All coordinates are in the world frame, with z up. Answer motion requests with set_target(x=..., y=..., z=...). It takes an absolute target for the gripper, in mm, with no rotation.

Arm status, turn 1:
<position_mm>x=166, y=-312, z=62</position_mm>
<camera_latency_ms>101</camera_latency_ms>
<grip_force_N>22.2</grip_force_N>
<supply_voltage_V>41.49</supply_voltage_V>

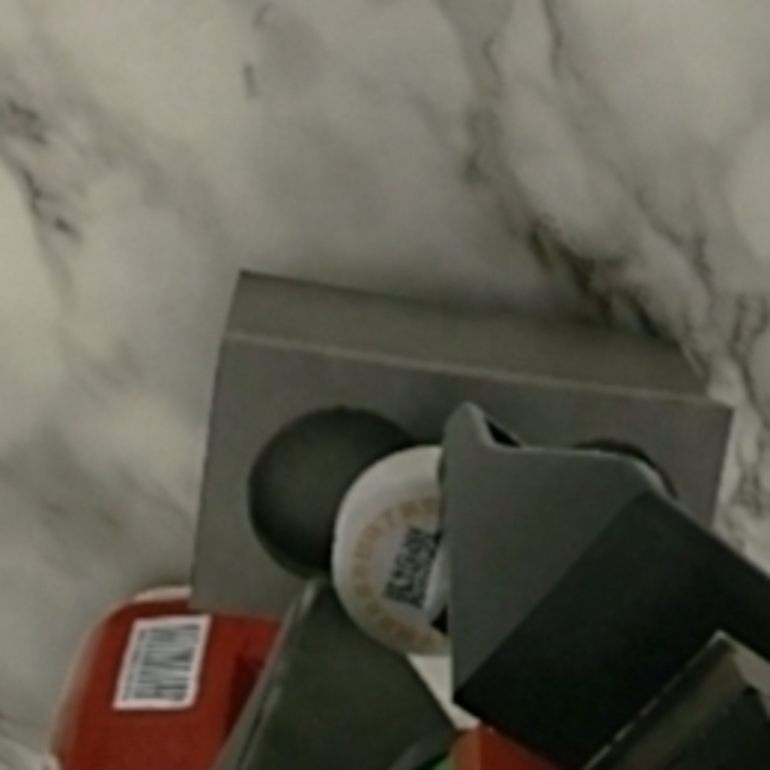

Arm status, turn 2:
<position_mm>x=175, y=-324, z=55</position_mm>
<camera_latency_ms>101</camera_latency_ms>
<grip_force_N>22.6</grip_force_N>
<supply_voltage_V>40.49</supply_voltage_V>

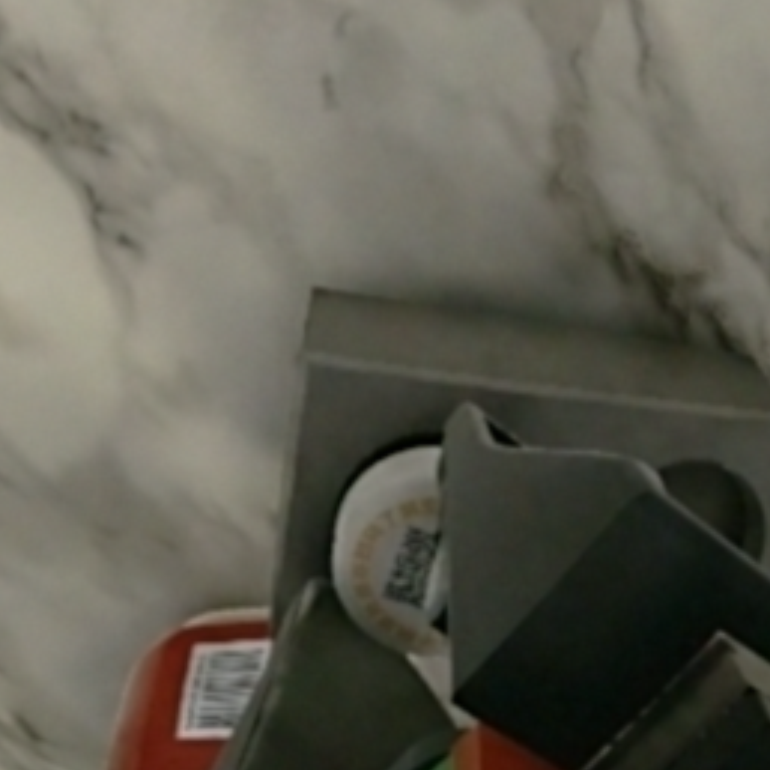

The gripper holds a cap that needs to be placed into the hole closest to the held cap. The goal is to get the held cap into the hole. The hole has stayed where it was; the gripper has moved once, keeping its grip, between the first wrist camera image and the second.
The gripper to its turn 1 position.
set_target(x=166, y=-312, z=62)
